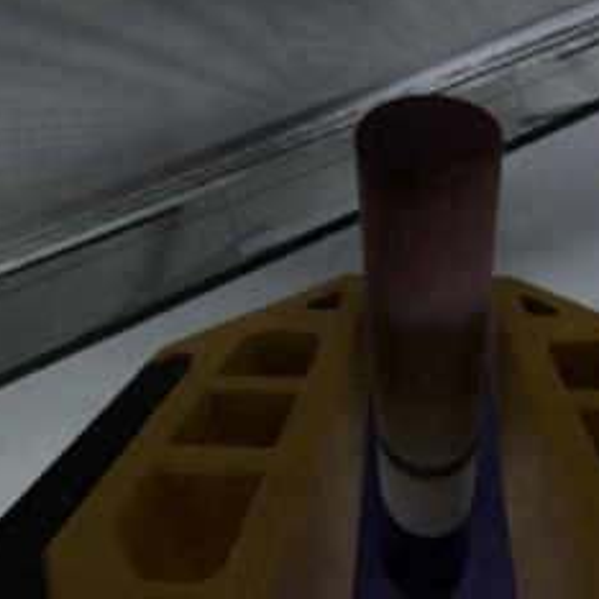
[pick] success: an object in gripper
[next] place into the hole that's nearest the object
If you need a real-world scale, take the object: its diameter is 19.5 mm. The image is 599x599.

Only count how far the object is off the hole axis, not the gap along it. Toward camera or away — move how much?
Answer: 1.8 mm toward the camera.

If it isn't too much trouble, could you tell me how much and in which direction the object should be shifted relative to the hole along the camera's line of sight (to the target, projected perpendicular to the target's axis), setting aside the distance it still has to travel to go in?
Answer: 1.8 mm toward the camera

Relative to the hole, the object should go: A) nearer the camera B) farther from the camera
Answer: A

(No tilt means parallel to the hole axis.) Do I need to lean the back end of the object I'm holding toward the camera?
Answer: No.

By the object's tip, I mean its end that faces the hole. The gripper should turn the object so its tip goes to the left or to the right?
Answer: So the tip goes to the left.

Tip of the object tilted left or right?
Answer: Right

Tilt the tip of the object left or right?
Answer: Left

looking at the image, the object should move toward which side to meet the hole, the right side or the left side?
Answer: the right side

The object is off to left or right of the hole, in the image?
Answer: Left
